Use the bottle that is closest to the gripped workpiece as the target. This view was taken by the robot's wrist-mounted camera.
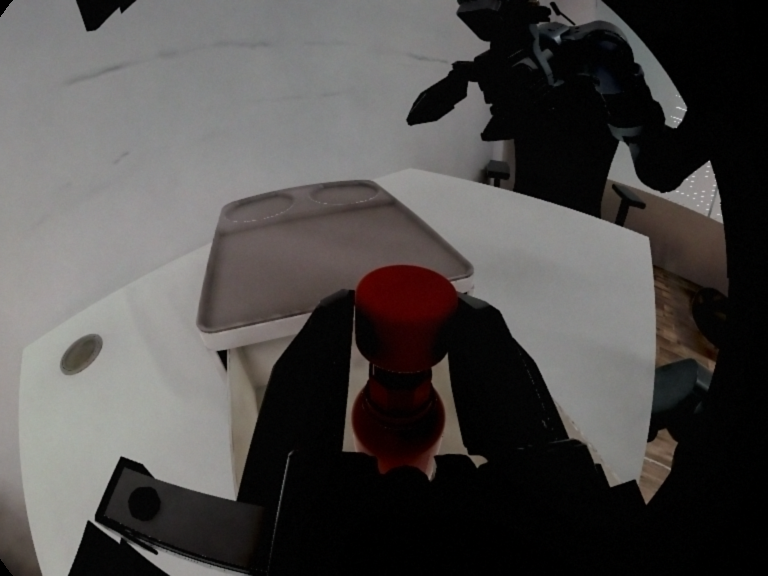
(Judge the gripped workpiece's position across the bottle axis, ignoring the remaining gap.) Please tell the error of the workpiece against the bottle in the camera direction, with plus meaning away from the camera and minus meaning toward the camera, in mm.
-5.5 mm
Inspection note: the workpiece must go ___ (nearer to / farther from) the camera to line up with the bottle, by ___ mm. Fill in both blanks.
Farther from, 5.5 mm
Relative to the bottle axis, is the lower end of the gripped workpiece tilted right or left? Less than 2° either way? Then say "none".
Left
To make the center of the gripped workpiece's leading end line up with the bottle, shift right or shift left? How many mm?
Left, 0.3 mm
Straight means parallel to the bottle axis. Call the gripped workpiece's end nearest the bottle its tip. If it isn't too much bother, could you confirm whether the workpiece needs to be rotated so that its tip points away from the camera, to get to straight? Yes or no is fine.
Yes
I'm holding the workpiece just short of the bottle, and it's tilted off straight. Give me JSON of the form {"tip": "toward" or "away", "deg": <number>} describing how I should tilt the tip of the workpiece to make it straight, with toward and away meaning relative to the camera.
{"tip": "away", "deg": 2}
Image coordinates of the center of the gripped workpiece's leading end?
(402, 339)
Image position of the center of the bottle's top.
(400, 365)
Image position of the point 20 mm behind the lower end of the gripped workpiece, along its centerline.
(407, 287)
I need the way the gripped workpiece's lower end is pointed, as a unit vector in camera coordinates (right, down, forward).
[-0.04, 0.84, 0.54]
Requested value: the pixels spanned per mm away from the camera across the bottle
2.0
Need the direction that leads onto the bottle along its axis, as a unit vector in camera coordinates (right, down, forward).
[0.01, 0.82, 0.57]
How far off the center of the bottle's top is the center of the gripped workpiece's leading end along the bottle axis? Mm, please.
19.0 mm
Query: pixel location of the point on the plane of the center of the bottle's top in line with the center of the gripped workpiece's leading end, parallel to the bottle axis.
(401, 376)
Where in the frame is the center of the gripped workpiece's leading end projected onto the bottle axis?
(401, 327)
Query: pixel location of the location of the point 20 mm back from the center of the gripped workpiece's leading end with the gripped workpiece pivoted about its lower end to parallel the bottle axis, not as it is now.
(404, 288)
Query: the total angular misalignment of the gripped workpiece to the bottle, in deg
4°
